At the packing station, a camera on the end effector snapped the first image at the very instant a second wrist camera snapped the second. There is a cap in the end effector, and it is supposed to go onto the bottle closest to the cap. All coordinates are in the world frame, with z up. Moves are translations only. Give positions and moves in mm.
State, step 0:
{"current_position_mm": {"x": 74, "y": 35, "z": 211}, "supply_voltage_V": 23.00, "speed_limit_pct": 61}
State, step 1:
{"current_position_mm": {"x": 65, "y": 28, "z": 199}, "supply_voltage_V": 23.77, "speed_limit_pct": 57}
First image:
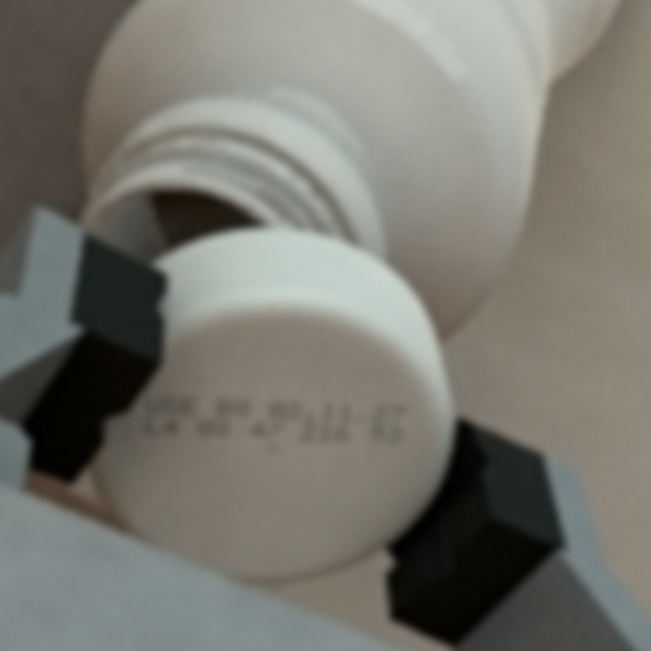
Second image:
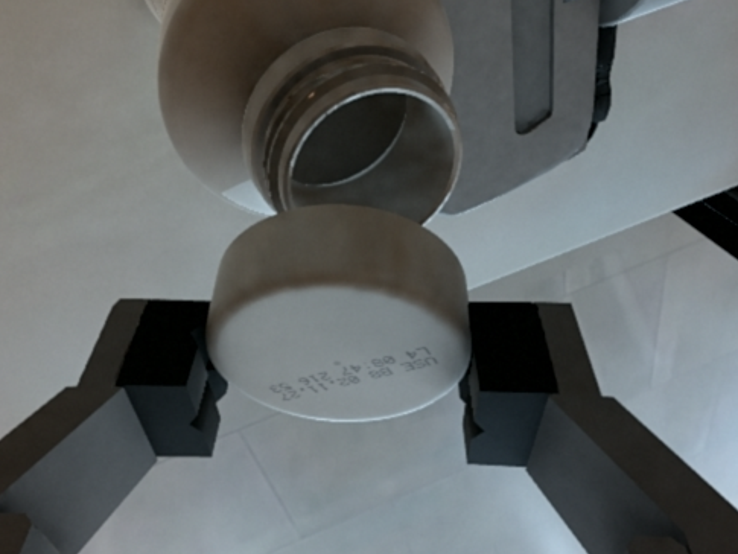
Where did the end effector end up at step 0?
{"x": 74, "y": 35, "z": 211}
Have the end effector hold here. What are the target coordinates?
{"x": 65, "y": 28, "z": 199}
